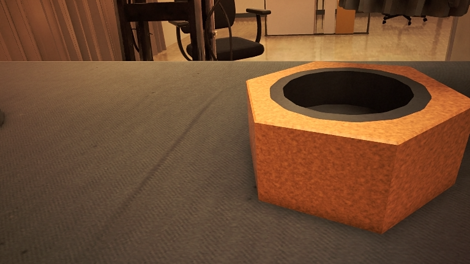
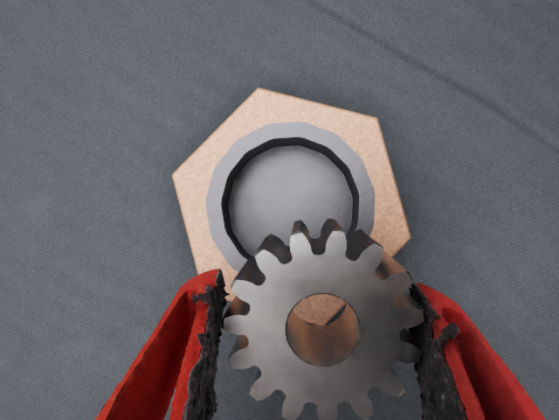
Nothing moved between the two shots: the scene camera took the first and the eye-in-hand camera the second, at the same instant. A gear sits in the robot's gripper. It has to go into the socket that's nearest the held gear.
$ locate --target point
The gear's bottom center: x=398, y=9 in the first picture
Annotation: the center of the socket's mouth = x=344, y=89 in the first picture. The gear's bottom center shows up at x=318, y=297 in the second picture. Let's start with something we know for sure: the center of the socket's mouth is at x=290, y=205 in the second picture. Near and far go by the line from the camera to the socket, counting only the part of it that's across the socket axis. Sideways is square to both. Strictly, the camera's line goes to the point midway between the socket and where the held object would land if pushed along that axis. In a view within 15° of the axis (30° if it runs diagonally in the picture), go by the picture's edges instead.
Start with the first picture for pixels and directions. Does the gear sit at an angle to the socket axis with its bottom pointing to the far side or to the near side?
near side
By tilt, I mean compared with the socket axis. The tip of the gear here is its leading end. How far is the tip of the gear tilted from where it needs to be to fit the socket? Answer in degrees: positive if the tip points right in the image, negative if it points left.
-5°
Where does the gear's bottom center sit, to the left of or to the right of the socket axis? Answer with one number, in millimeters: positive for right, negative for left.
+14.9
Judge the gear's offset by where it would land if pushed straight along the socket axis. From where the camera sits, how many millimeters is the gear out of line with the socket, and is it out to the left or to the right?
14.9 mm, to the right
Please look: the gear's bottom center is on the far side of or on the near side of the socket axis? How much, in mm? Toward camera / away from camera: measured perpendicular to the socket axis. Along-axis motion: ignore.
21.8 mm to the far side
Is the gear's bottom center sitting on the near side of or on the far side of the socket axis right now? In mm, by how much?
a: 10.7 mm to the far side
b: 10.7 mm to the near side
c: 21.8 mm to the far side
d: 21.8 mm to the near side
c
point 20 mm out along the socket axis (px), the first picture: x=349, y=32
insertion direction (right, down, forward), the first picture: [0.08, 0.88, 0.46]
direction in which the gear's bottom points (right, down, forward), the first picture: [-0.02, 0.89, 0.46]
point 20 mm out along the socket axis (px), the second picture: x=289, y=202
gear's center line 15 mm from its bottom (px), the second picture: x=320, y=314
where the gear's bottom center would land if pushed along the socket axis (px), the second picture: x=314, y=284
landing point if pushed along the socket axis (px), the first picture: x=388, y=72
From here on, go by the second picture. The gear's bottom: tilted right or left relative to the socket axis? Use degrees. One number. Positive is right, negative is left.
+1
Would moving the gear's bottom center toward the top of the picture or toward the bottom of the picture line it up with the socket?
up
